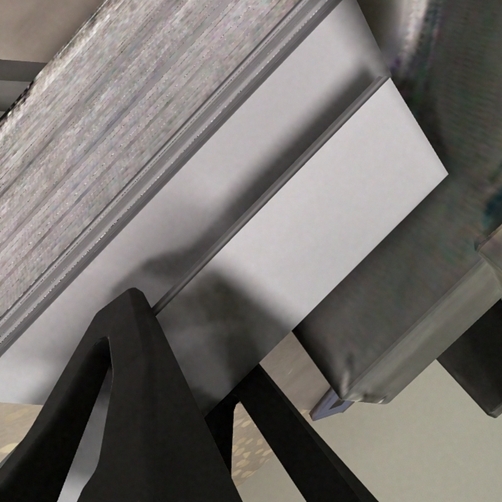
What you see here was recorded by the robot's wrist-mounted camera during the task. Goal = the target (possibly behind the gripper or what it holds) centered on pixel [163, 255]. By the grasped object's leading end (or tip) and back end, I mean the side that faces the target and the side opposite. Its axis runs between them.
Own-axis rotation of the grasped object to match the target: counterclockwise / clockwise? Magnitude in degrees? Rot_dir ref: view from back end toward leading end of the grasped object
3° counterclockwise
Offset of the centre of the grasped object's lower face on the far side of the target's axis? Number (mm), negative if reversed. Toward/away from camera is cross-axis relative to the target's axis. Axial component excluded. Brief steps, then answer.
Leading end at x=206, y=333, target at x=163, y=255
Gap along the axis ≈ 28.1 mm
Pushed straight on, it lands at x=165, y=263
Its miss has a component of 7.7 px farther from the camera
Scale that way ≈ 2.17 px/mm
Offset = 7.7 / 2.17 = 3.5 mm
Final answer: 3.5
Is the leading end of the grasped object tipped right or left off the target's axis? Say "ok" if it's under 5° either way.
ok
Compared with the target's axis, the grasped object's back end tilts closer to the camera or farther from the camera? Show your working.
Leading end at x=206, y=333
10 mm back along its center line: x=217, y=358
If it were straight, that would be at x=223, y=363
The difference has a component of 5.4 px closer to the camera
At about 1.82 px/mm, that's 5.4 / 1.82 = 3.0 mm
Its back end leans asin(3.0 / 10) = 17° that way, so its leading end points farther from the camera
Final answer: closer
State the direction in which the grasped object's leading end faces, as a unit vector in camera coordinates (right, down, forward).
[-0.40, -0.45, 0.80]
